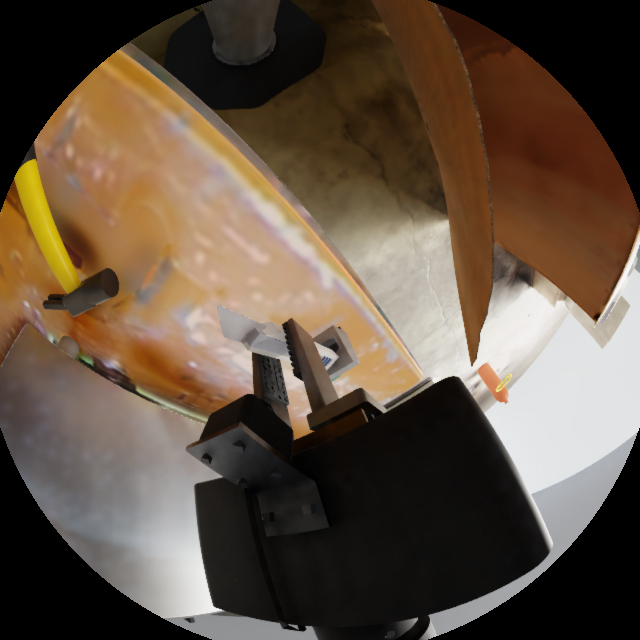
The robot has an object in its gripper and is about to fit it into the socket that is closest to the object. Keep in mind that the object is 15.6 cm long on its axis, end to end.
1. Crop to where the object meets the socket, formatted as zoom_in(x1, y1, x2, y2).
zoom_in(280, 310, 380, 410)
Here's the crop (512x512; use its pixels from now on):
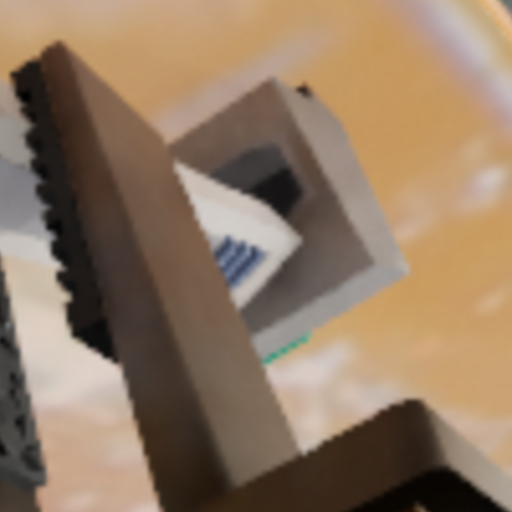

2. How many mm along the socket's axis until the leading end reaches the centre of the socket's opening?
Hard to tell at this size: about 0 to 13 mm. A closer look would settle it.

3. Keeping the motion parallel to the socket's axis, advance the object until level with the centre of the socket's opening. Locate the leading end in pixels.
(255, 258)

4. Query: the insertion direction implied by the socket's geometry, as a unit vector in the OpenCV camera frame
[0.40, 0.23, 0.89]

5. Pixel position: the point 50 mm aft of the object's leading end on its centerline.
(147, 224)

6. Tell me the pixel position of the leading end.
(253, 258)

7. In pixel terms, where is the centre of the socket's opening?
(246, 195)

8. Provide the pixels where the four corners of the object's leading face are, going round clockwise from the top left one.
(267, 205), (303, 239), (237, 311), (204, 276)

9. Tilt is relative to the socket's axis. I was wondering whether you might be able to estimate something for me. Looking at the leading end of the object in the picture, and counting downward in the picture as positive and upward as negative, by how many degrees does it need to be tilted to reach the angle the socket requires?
-3°

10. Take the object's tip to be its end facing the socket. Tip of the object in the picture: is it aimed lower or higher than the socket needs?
lower

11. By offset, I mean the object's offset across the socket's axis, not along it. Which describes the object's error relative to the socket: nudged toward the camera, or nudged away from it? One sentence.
It's nudged toward the camera.

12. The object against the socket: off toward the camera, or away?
toward the camera

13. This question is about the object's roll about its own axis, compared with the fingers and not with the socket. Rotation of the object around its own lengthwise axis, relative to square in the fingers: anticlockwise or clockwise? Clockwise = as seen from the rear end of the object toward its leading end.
Anticlockwise

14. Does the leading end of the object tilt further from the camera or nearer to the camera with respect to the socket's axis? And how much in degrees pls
Further, 1°

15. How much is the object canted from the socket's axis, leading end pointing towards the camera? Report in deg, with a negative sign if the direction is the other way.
-1

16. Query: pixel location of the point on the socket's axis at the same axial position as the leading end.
(244, 195)
